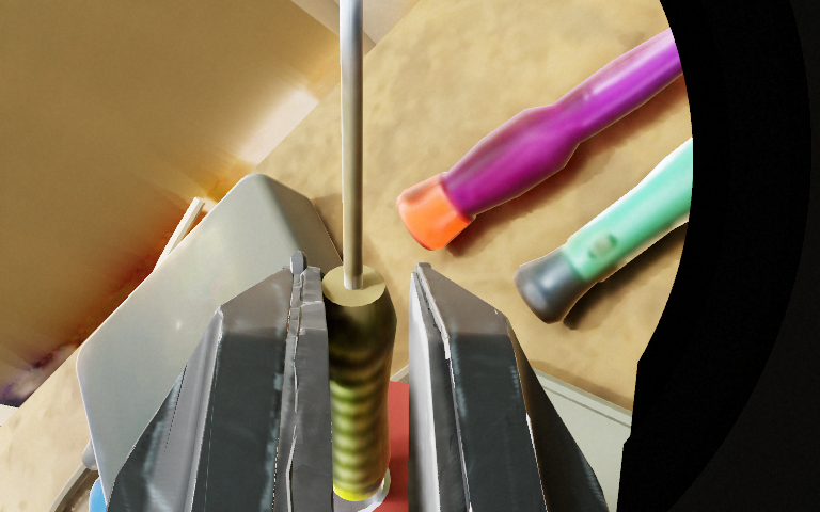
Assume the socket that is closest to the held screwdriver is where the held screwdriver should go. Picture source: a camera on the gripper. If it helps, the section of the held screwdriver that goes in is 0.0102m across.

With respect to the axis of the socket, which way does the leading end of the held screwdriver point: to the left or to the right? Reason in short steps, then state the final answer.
Leading end at [356, 478]
50 mm back along its center line: [352, 223]
If it were straight, that would be at [339, 223]
The difference has a component of 13.2 px to the right
At about 8.53 px/mm, that's 13.2 / 8.53 = 1.5 mm
Its rear end leans asin(1.5 / 50) = 2° that way, so its leading end points to the left
So: left
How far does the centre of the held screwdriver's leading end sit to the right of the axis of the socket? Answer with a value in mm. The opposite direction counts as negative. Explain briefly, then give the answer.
Leading end at [356, 478], socket at [345, 480]
Gap along the axis ≈ 0.5 mm
Pushed straight in, it lands at [356, 480]
Its miss has a component of 10.7 px to the right
Scale that way ≈ 6.5 px/mm
Offset = 10.7 / 6.5 = 1.6 mm
So: 1.6
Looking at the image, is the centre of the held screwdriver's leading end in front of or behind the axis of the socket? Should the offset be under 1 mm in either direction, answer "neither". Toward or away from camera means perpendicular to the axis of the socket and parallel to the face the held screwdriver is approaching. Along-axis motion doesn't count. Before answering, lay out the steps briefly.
Leading end at [356, 478], socket at [345, 480]
Gap along the axis ≈ 0.5 mm
Pushed straight in, it lands at [356, 480]
Its miss has a component of 1.2 px toward the viewer
Scale that way ≈ 5.42 px/mm
Offset = 1.2 / 5.42 = 0.2 mm
So: neither
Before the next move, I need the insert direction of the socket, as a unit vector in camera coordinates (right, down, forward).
[0.00, 0.76, 0.65]
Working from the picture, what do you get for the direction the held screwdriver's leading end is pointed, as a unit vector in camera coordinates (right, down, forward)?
[-0.03, 0.76, 0.65]
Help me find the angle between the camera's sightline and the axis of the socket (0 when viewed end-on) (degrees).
36°
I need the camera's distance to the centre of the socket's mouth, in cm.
14.1 cm
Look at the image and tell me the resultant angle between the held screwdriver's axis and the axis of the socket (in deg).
2°
